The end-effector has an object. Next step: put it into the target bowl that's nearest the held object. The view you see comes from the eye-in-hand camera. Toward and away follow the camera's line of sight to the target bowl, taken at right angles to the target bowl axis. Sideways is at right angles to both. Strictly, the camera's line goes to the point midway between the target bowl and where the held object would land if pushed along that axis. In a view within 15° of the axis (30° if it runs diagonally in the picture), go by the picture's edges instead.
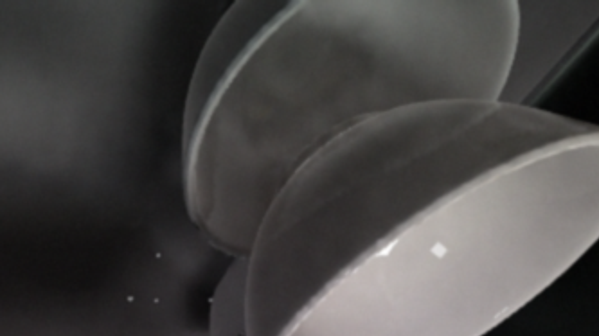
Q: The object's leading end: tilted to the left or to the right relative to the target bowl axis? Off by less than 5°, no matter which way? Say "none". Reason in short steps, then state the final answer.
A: Leading end at (343, 180)
50 mm back along its center line: (436, 299)
If it were straight, that would be at (435, 302)
The difference has a component of 2.8 px to the right
At about 3.71 px/mm, that's 2.8 / 3.71 = 0.8 mm
Its rear end leans asin(0.8 / 50) = 1° that way, so its leading end points to the left
So: none
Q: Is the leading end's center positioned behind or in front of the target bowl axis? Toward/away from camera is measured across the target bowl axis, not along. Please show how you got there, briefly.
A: Leading end at (343, 180), target bowl at (357, 144)
Gap along the axis ≈ 2.7 mm
Pushed straight in, it lands at (339, 174)
Its miss has a component of 12.4 px away from the viewer
Scale that way ≈ 1.72 px/mm
Offset = 12.4 / 1.72 = 7.2 mm
So: behind
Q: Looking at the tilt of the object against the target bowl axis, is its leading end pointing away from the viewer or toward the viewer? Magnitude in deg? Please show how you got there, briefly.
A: Leading end at (343, 180)
50 mm back along its center line: (436, 299)
If it were straight, that would be at (435, 302)
The difference has a component of 1.2 px toward the viewer
At about 0.99 px/mm, that's 1.2 / 0.99 = 1.2 mm
Its rear end leans asin(1.2 / 50) = 1° that way, so its leading end points away from the viewer
So: 1° away
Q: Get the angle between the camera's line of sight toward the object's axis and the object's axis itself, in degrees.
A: 57
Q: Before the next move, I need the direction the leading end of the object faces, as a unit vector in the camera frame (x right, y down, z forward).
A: [-0.43, -0.74, 0.52]
